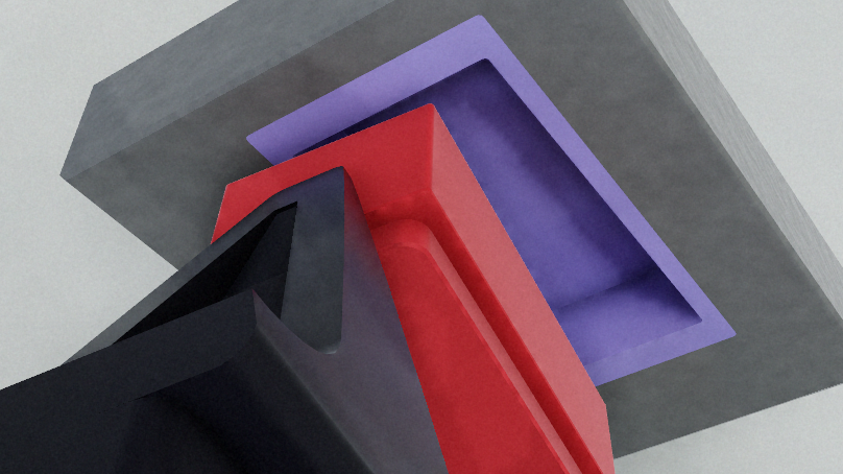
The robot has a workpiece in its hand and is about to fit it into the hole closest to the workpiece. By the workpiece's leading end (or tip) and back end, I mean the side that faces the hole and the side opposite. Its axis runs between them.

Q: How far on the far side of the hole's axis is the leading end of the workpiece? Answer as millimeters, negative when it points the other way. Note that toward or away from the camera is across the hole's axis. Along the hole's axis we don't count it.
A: 4.7

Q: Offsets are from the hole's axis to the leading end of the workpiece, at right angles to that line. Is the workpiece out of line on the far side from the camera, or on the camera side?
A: On the far side from the camera, 4.7 mm.

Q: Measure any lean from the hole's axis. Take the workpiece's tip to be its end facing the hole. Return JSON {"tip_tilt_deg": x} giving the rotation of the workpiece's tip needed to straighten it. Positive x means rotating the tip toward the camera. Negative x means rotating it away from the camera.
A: {"tip_tilt_deg": 9}

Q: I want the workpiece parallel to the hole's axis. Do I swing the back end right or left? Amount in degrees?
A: left, 1°

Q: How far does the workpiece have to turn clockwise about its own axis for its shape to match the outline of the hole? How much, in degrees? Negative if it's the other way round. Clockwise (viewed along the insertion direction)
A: -8

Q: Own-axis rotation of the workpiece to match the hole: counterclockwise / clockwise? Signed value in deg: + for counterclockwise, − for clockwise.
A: 8
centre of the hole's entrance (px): x=512, y=244
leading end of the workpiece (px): x=430, y=304
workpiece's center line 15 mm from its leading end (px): x=428, y=377
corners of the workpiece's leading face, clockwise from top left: x=224, y=184, x=432, y=101, x=606, y=406, x=429, y=463
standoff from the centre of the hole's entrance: 7.9 mm
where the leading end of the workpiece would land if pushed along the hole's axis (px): x=432, y=264
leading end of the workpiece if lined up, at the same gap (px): x=512, y=284
